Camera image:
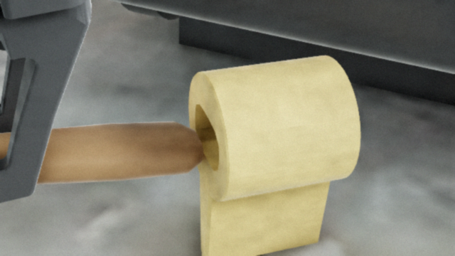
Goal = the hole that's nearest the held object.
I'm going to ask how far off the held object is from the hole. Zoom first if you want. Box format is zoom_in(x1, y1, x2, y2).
zoom_in(10, 10, 230, 230)
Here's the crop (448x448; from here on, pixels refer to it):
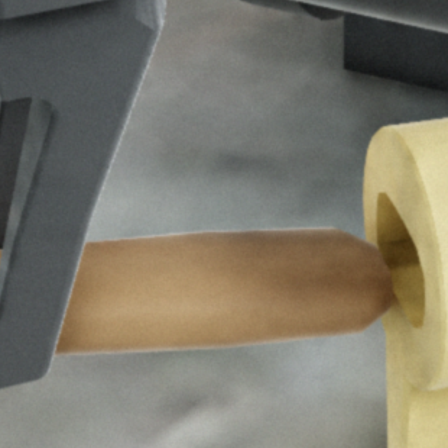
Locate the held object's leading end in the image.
(379, 276)
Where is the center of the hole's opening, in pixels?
(399, 259)
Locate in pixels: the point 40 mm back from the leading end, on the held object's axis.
(144, 292)
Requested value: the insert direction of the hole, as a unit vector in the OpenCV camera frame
[0.95, -0.15, 0.28]
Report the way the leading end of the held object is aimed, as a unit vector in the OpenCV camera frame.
[0.93, -0.06, 0.36]
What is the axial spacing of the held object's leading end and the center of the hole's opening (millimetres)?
0.8 mm
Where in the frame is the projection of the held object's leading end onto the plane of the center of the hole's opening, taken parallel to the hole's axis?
(384, 275)
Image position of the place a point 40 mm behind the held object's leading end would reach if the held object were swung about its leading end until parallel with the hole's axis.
(144, 314)
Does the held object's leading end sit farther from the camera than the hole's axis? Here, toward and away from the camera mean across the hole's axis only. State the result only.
yes
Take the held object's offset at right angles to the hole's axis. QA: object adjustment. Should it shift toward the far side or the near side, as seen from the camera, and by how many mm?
Near side, 12.0 mm
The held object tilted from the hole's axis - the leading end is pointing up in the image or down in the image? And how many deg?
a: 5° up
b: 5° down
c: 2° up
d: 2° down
b
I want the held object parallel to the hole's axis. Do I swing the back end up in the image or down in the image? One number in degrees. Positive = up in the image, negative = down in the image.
-5
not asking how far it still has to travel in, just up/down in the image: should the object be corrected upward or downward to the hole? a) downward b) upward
b
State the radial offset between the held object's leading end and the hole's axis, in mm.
12.2 mm
